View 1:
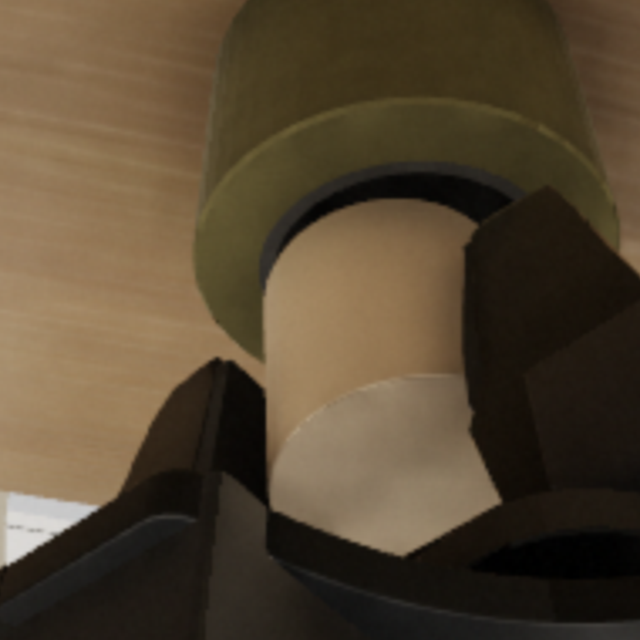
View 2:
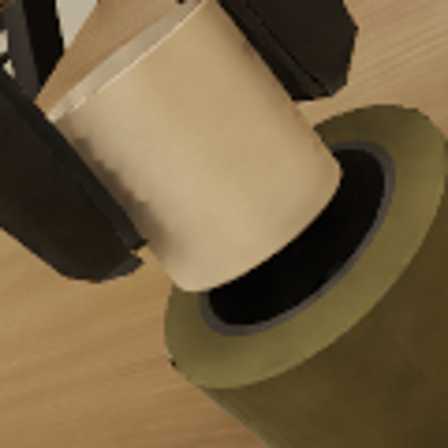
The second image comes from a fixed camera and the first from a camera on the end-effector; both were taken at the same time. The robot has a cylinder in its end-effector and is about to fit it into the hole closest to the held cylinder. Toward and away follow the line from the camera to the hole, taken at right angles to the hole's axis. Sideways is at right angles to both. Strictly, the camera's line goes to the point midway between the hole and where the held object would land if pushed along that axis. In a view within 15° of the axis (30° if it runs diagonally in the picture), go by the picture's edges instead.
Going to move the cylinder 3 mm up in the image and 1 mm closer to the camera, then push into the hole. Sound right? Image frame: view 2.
No. Tilt the cylinder's rear end 8.0 degrees down in the image and 9.0 degrees closer to the camera, pivoting on its leading end. Then make that move, and push it straight in.
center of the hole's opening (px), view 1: (408, 271)
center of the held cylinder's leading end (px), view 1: (386, 298)
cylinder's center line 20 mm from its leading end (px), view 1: (404, 412)
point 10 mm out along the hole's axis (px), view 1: (414, 334)
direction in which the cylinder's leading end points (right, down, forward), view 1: [-0.12, -0.57, 0.82]
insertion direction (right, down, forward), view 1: [-0.07, -0.72, 0.69]
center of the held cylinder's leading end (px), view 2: (258, 225)
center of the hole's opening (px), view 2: (292, 234)
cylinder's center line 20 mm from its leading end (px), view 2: (173, 117)
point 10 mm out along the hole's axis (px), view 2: (248, 189)
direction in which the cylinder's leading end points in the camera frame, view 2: [0.64, 0.69, 0.33]
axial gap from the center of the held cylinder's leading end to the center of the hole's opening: 4 mm
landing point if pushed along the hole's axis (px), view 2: (277, 243)
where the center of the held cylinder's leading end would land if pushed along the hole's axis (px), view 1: (384, 272)
